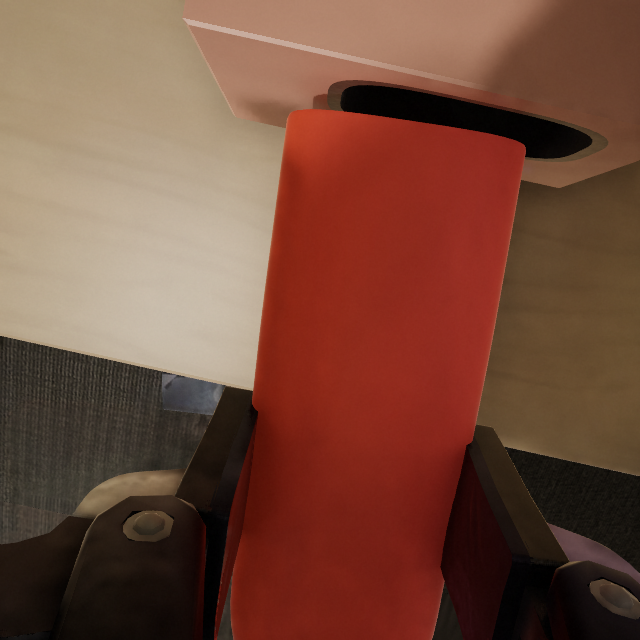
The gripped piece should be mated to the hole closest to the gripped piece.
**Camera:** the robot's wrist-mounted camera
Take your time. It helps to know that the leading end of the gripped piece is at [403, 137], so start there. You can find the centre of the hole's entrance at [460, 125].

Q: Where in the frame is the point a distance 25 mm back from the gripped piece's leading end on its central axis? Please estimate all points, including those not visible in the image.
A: [381, 280]
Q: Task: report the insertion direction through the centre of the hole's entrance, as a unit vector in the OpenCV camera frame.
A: [0.21, -0.97, -0.09]
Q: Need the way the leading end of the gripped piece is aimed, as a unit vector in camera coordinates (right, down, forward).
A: [0.14, -0.99, -0.09]
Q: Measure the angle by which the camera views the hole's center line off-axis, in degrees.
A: 72
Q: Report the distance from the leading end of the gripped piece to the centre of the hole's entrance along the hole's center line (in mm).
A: 5
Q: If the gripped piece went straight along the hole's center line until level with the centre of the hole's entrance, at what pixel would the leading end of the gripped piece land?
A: [409, 109]
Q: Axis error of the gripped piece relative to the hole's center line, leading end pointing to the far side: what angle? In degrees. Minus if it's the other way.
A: -1
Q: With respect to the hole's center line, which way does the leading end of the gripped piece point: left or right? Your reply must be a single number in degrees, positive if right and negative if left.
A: -4
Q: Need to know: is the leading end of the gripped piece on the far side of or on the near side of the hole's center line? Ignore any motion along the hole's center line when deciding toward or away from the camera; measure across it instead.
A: near side
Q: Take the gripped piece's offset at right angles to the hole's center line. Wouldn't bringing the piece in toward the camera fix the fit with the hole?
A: No
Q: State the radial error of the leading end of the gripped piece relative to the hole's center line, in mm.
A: 10
